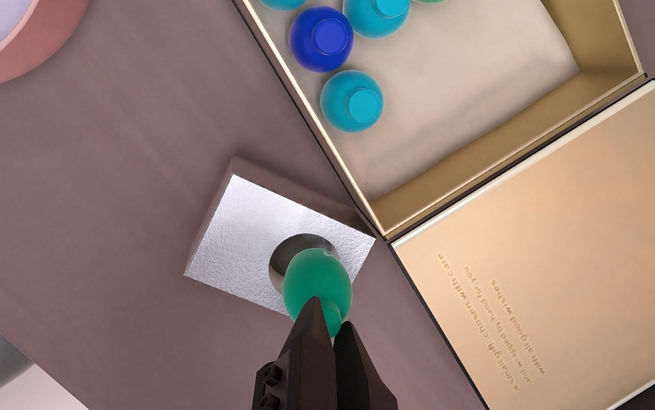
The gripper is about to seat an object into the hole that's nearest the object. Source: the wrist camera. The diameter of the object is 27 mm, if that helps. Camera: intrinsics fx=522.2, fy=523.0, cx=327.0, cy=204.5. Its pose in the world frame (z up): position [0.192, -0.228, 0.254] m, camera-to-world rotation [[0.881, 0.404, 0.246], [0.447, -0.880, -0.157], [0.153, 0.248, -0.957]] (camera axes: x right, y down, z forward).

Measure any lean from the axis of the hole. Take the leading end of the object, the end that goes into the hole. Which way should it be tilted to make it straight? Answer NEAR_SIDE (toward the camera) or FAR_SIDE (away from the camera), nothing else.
FAR_SIDE
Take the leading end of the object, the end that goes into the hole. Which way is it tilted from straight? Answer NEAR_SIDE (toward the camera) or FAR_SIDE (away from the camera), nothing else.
NEAR_SIDE
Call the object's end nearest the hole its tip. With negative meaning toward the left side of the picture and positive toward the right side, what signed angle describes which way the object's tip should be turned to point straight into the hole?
-5°
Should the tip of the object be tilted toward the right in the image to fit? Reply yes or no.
no
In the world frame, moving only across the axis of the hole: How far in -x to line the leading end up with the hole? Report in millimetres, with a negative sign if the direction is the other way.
3.9
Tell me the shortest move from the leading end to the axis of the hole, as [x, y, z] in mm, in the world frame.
[-3.9, -0.6, 0.0]
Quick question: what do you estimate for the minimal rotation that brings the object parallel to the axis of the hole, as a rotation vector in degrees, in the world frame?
[-5, 1, 0]
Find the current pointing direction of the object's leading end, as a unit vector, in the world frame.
[0.02, 0.10, -1.00]
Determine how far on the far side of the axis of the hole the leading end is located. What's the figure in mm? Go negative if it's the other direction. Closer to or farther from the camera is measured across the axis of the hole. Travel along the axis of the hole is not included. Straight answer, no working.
2.2
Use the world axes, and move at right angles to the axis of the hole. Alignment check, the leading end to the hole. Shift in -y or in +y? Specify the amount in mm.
-y, 0.6 mm
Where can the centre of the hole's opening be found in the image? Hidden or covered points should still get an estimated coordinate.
[304, 268]
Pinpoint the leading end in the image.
[314, 272]
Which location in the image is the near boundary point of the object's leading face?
[306, 247]
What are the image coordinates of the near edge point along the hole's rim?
[294, 235]
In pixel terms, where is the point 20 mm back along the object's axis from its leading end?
[318, 295]
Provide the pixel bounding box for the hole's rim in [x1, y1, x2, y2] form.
[268, 233, 340, 301]
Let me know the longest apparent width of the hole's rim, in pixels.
73 px
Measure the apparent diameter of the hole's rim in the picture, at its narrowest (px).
67 px
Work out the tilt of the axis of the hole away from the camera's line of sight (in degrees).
22°
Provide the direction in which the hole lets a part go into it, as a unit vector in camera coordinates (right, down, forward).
[-0.15, -0.25, 0.96]
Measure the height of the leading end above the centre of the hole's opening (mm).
2.3 mm
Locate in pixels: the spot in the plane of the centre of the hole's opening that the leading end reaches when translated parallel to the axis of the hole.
[313, 270]
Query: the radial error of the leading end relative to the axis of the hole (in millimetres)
3.9 mm
